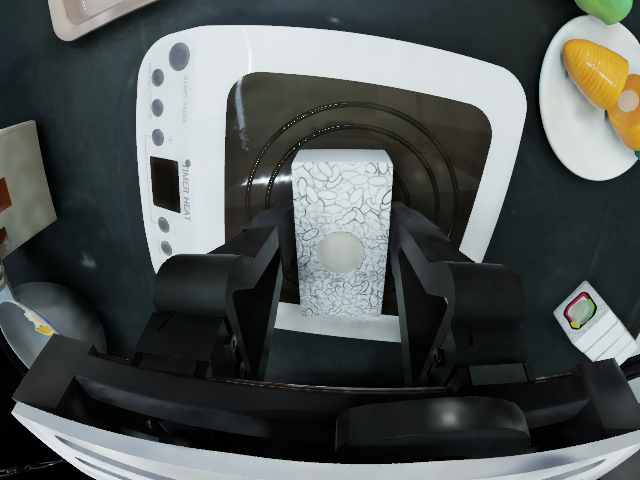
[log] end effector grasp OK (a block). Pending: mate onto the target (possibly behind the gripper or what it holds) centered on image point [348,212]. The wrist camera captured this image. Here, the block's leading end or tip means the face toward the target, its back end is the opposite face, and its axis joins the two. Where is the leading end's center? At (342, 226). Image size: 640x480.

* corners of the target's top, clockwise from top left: (197, 24), (536, 78), (446, 346), (204, 317)
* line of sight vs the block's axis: 26°
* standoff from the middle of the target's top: 0.5 mm
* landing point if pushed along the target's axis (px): (342, 226)
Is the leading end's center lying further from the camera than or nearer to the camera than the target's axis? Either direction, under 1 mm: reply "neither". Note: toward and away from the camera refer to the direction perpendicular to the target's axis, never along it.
further
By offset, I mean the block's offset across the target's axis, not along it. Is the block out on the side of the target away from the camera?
Yes
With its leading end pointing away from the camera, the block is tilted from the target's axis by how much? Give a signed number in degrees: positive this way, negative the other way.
0
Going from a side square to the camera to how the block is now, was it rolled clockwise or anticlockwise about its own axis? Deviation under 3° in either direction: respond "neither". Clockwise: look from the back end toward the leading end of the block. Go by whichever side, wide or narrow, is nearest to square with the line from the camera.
neither
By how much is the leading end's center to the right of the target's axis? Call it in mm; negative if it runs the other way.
-3.0
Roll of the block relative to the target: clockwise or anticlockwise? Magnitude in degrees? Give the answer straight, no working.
anticlockwise, 8°
